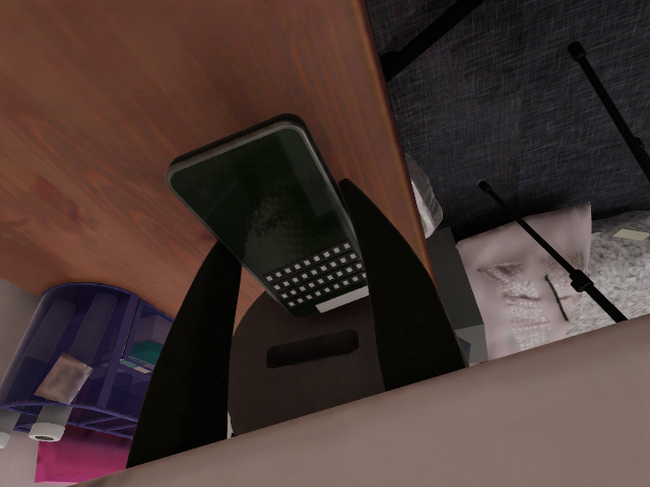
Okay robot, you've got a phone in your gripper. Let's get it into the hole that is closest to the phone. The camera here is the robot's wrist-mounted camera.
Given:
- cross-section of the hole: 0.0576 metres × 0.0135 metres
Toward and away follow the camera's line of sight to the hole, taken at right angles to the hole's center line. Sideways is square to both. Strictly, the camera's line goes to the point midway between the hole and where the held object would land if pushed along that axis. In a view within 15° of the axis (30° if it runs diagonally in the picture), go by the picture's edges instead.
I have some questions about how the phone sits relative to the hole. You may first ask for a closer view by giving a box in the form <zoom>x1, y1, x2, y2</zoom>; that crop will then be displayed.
<zoom>180, 40, 540, 400</zoom>
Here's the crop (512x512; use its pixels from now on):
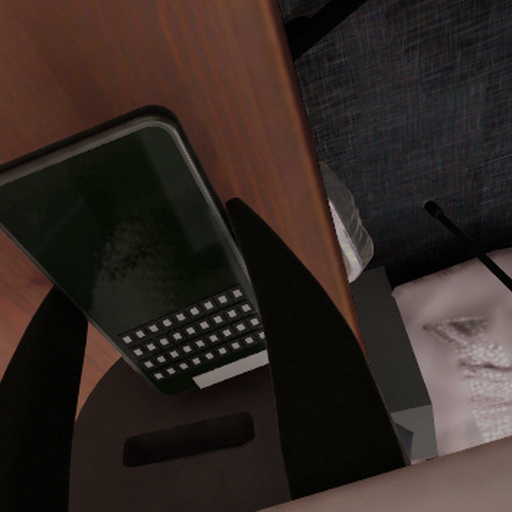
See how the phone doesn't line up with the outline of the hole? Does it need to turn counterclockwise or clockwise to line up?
clockwise
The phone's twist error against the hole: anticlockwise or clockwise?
The twist error is anticlockwise.
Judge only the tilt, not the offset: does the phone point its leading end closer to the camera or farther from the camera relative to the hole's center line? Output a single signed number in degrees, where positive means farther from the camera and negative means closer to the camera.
-11
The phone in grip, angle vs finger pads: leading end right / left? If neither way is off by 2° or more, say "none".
none
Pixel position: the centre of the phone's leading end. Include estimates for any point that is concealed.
(227, 368)
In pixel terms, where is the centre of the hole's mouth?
(186, 440)
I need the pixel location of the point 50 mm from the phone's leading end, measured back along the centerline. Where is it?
(161, 280)
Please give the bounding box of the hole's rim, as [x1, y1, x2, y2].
[123, 412, 254, 466]
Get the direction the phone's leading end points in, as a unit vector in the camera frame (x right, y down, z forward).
[0.46, 0.67, 0.58]
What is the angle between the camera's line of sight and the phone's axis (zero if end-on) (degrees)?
46°
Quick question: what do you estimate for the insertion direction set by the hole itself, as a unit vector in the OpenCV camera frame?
[0.38, 0.56, 0.74]
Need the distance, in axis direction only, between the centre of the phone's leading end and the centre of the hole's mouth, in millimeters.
18.5 mm
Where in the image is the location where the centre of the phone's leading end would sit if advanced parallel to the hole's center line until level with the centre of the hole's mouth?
(243, 388)
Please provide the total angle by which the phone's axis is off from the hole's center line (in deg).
12°
